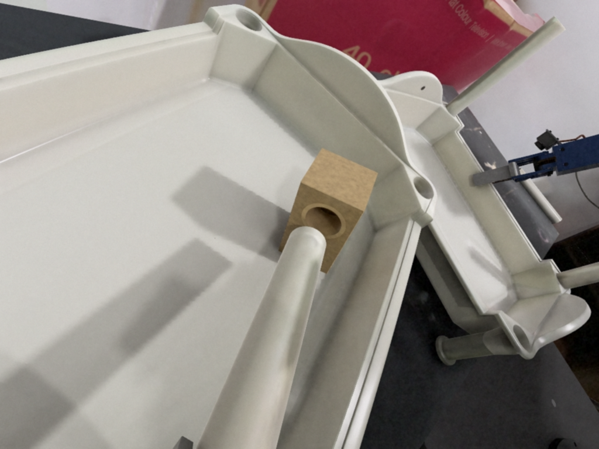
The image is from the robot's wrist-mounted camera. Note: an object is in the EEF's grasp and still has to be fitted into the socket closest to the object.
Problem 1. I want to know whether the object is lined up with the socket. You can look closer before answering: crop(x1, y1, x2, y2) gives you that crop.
crop(180, 170, 410, 400)
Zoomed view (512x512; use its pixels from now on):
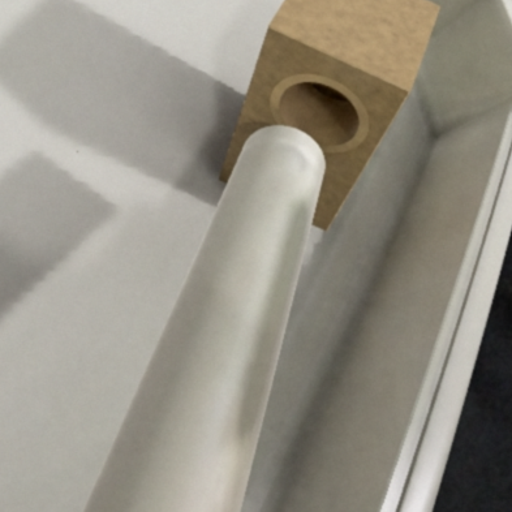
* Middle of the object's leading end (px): (283, 160)
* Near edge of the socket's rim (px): (331, 87)
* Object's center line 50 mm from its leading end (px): (245, 272)
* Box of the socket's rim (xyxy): [279, 82, 359, 145]
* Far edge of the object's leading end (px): (270, 190)
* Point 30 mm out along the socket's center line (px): (286, 181)
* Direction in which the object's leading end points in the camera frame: [0.21, -0.51, 0.83]
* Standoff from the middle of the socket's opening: 18.9 mm
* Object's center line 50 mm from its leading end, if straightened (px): (218, 292)
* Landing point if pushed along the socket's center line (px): (303, 121)
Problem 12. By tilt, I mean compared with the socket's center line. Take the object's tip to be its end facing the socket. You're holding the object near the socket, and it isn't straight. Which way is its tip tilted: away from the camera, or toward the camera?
away
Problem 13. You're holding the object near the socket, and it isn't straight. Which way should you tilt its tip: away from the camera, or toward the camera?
toward
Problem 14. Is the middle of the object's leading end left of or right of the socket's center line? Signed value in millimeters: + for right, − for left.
-3.6
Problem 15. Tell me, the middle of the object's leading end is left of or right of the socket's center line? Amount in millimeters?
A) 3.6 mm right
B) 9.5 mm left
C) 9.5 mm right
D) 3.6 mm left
D
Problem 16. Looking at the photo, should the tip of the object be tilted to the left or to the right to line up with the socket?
To the right.
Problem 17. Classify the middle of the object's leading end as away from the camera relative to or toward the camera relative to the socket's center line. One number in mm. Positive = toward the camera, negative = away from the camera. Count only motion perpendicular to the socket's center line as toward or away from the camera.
-5.7
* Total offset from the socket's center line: 6.8 mm
